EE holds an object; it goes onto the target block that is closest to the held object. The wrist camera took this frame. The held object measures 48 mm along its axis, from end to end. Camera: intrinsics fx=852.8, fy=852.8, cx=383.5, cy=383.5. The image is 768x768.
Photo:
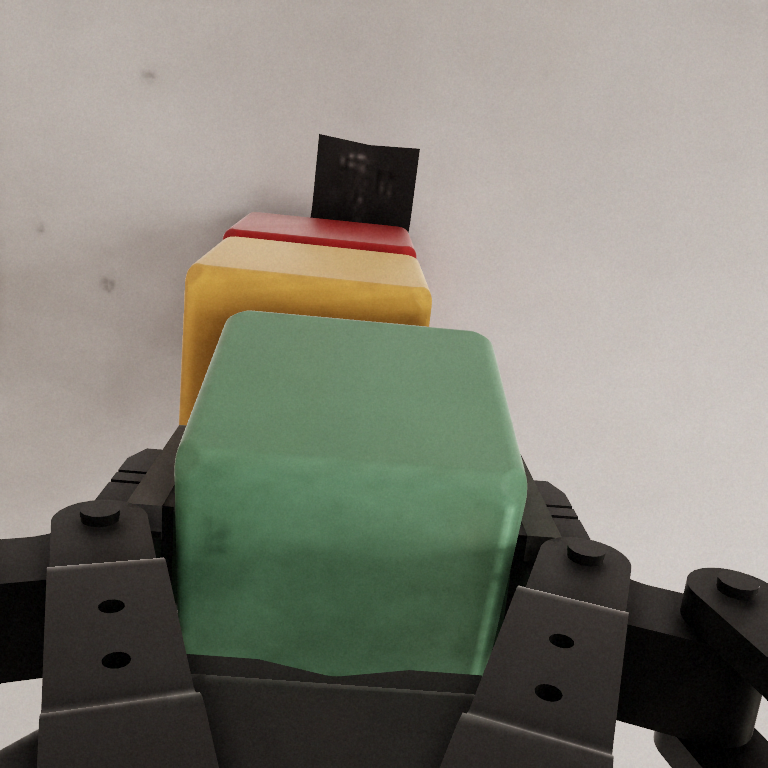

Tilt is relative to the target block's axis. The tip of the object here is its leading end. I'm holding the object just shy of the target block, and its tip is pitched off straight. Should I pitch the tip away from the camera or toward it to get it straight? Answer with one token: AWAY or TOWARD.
AWAY

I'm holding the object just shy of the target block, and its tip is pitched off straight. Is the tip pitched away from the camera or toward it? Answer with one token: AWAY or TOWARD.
TOWARD

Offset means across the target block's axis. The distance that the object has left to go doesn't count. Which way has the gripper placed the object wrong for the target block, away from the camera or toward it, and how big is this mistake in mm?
Away from the camera, 3.2 mm.

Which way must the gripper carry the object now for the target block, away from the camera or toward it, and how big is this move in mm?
Toward the camera, 3.2 mm.

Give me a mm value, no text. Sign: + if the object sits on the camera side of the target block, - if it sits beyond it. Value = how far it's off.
-3.2

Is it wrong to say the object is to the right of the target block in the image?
No

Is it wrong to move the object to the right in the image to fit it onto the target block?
Yes
